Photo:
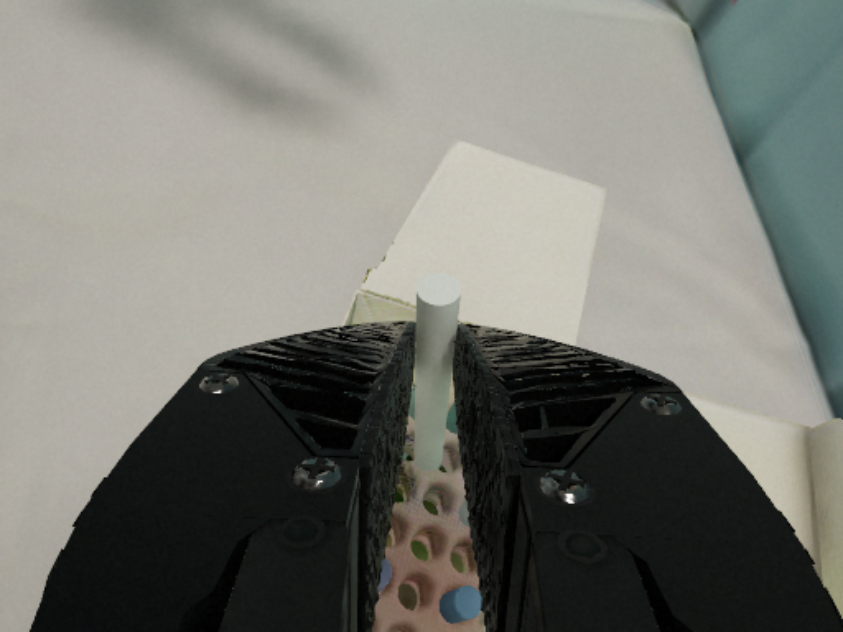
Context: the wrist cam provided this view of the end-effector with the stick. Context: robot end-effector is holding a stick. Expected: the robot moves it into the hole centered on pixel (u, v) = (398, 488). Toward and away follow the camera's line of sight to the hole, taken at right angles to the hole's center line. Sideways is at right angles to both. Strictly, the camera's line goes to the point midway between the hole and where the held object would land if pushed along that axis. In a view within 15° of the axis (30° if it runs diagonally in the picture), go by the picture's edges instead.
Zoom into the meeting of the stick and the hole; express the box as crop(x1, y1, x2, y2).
crop(340, 360, 510, 530)
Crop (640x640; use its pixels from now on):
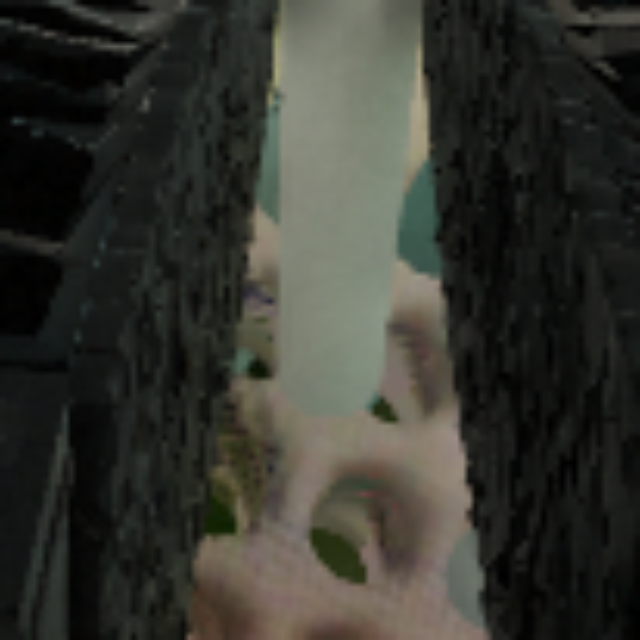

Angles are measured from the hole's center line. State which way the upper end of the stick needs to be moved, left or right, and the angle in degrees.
Right, 12 degrees

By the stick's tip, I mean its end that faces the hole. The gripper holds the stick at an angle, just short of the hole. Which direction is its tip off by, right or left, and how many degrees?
Right, 12 degrees

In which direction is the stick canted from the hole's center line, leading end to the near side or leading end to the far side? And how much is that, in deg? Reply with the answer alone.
5° to the near side

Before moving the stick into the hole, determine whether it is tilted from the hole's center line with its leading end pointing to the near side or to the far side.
near side

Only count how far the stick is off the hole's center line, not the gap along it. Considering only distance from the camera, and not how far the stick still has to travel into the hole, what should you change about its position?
Move it closer to the camera
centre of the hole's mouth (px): [217, 481]
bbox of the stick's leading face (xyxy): [276, 324, 381, 421]
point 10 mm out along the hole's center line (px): [233, 450]
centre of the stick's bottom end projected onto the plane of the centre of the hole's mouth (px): [282, 448]
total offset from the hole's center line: 6.2 mm
